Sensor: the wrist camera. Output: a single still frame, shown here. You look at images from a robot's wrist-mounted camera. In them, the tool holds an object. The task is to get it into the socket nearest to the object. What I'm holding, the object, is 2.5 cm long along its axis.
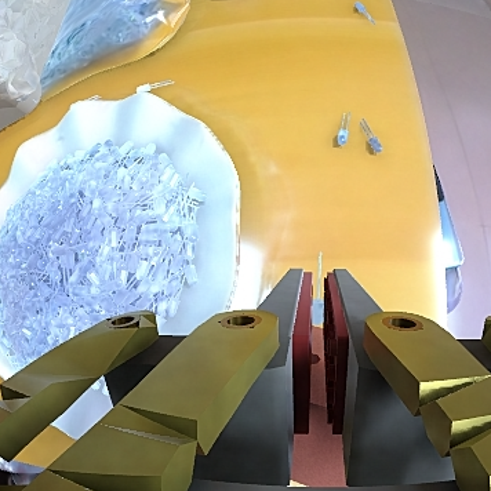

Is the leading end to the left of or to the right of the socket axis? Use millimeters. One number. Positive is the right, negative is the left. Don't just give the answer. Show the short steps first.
Leading end at (316, 324), socket at (309, 358)
Gap along the axis ≈ 11.2 mm
Pushed straight in, it lands at (314, 352)
Its miss has a component of 5.3 px to the right
Scale that way ≈ 2.83 px/mm
Offset = 5.3 / 2.83 = 1.9 mm
Answer: +1.9

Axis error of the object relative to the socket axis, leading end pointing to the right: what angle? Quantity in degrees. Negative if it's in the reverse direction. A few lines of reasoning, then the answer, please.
Leading end at (316, 324)
20 mm back along its center line: (319, 267)
If it were straight, that would be at (320, 268)
The difference has a component of 1.5 px to the left
At about 3.12 px/mm, that's 1.5 / 3.12 = 0.5 mm
Its tail end leans asin(0.5 / 20) = 1° that way, so its leading end points to the right
Answer: +1

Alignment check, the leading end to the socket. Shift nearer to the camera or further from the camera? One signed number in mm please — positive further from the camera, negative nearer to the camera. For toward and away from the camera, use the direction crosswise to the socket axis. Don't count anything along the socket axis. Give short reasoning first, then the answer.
Leading end at (316, 324), socket at (309, 358)
Gap along the axis ≈ 11.2 mm
Pushed straight in, it lands at (314, 352)
Its miss has a component of 6.0 px further from the camera
Scale that way ≈ 1.45 px/mm
Offset = 6.0 / 1.45 = 4.1 mm
Answer: -4.1

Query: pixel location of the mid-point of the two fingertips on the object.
(318, 304)
